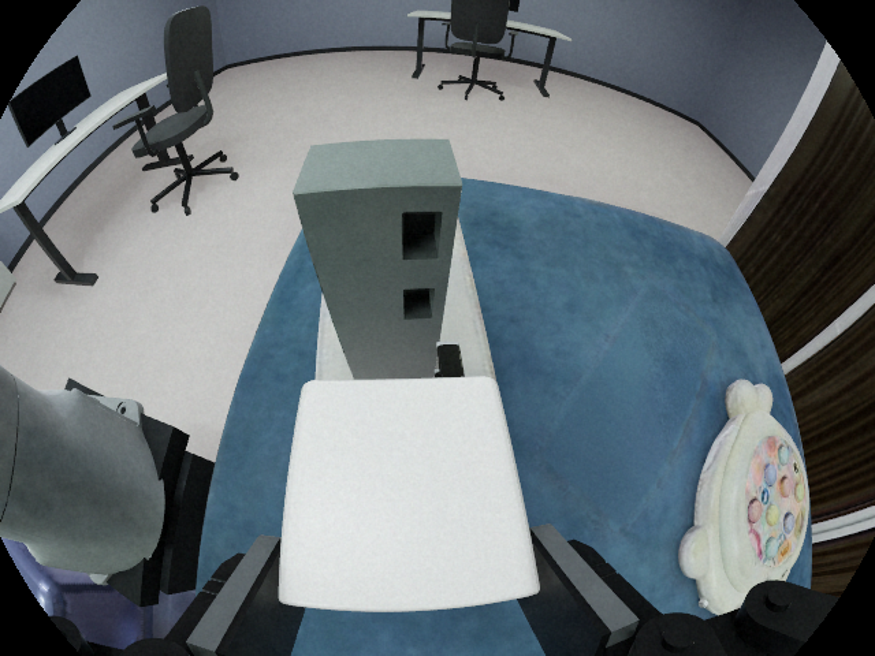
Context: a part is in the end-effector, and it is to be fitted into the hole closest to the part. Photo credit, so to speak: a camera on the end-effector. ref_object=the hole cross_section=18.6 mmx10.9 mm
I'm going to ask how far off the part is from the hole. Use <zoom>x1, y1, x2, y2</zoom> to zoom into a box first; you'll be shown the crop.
<zoom>220, 130, 570, 480</zoom>
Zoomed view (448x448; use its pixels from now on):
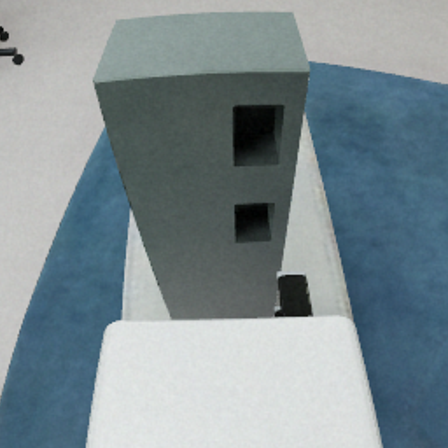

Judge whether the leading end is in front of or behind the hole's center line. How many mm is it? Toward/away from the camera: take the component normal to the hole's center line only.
in front, 8 mm

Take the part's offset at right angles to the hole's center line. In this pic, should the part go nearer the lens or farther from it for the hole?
Farther

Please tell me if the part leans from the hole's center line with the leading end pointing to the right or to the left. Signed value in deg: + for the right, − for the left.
0.4

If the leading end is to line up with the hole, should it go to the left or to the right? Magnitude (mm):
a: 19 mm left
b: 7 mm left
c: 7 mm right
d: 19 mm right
b

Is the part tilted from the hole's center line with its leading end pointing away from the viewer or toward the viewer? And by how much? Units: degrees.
away, 13.1°

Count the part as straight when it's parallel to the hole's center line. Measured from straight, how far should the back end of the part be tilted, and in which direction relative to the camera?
13.1°, away from the camera
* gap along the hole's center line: 26 mm

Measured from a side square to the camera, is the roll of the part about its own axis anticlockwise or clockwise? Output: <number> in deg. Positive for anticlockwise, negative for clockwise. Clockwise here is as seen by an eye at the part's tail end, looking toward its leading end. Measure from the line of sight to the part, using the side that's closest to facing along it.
-9.3
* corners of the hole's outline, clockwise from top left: [234, 204], [274, 202], [271, 241], [235, 243]
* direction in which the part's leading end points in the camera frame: [-0.09, -0.71, 0.70]
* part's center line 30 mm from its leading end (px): [304, 406]
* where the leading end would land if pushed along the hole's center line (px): [277, 204]
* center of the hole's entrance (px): [254, 224]
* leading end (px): [288, 290]
